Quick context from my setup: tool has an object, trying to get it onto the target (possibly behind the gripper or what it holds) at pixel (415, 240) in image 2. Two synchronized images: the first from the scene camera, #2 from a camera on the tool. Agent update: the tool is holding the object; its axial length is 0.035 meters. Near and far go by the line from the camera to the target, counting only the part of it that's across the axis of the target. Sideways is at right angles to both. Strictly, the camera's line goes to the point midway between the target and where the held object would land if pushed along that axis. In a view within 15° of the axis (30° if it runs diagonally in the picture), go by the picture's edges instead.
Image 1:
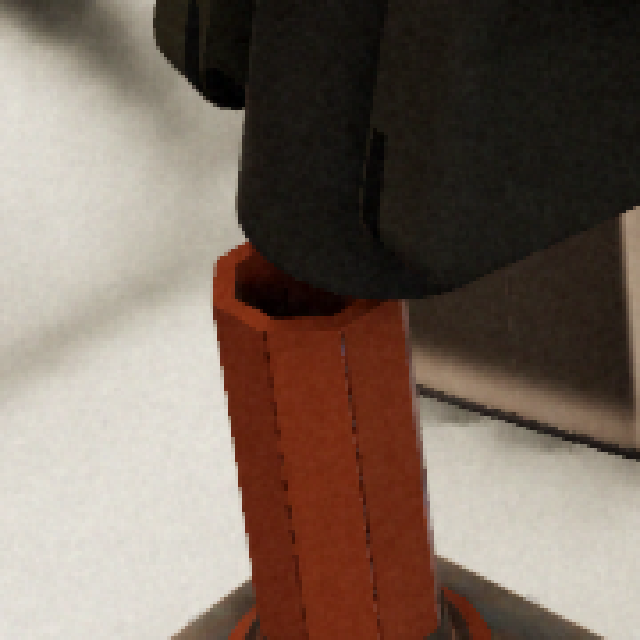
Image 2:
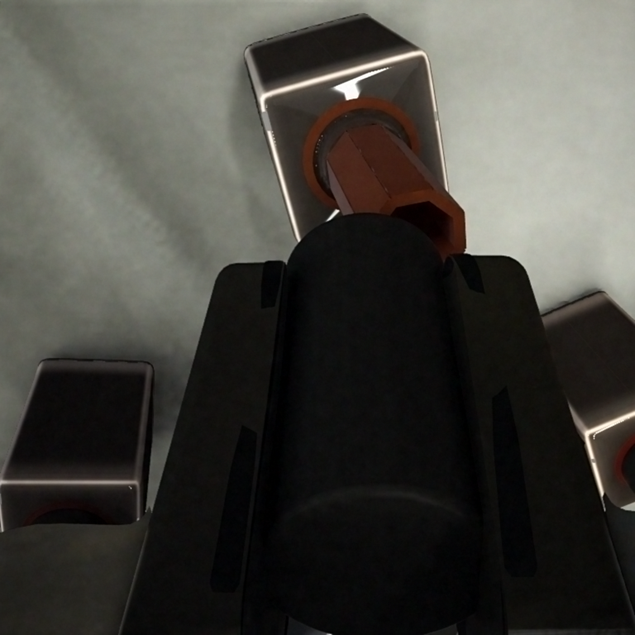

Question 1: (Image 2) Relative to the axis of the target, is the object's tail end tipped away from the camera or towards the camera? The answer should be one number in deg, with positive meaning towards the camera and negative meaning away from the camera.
-2

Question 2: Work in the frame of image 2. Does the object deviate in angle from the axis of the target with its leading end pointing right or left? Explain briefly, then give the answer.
Leading end at [364, 282]
30 mm back along its center line: [376, 515]
If it were straight, that would be at [449, 476]
The difference has a component of 84.5 px left
At about 14.11 px/mm, that's 84.5 / 14.11 = 6.0 mm
Its tail end leans asin(6.0 / 30) = 12° that way, so its leading end points right
So: right
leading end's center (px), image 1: [372, 216]
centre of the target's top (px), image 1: [305, 276]
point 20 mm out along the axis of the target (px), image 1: [271, 16]
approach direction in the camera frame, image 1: [0.22, 0.82, 0.52]
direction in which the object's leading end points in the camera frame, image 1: [0.05, 0.79, 0.61]
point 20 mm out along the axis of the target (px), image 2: [471, 326]
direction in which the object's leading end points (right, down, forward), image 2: [0.02, -0.59, 0.80]
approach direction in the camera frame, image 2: [-0.14, -0.49, 0.86]
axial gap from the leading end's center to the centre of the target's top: 8.4 mm
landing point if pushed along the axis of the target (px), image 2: [350, 250]
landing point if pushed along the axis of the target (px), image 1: [385, 324]

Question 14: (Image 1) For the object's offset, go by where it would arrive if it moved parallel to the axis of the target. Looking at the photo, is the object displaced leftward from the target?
No

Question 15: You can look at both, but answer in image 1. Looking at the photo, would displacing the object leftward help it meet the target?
Yes
